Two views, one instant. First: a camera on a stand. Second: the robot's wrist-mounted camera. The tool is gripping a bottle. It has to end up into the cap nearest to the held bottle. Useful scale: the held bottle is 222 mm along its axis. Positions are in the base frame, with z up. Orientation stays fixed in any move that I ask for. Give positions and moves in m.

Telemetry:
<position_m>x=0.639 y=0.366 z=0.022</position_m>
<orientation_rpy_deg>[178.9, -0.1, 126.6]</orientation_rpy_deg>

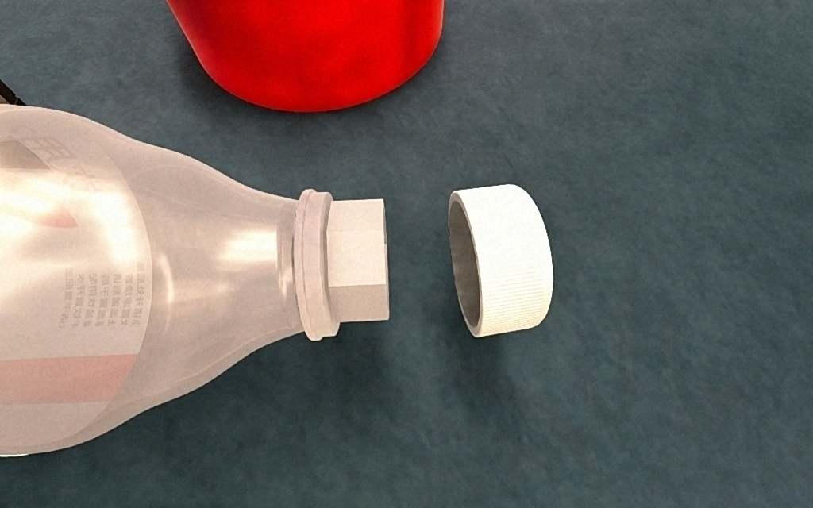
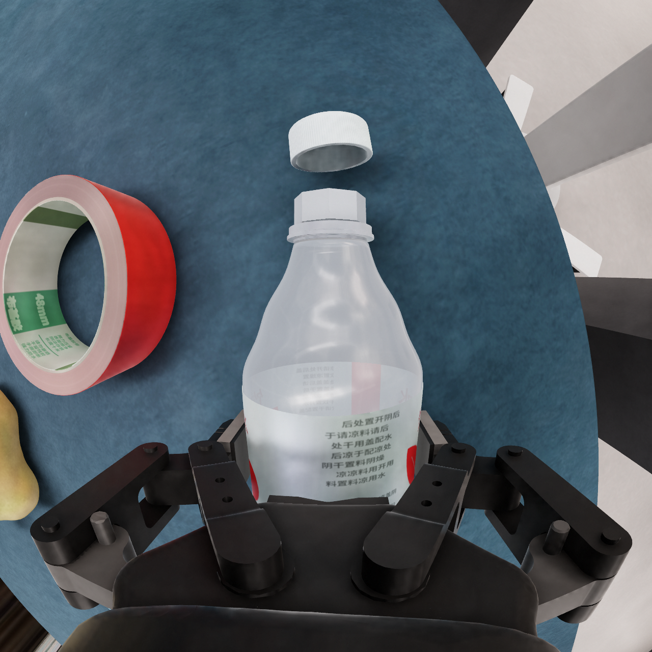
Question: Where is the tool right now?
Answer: x=0.639 y=0.366 z=0.022
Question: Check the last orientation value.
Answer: [178.9, -0.1, 126.6]
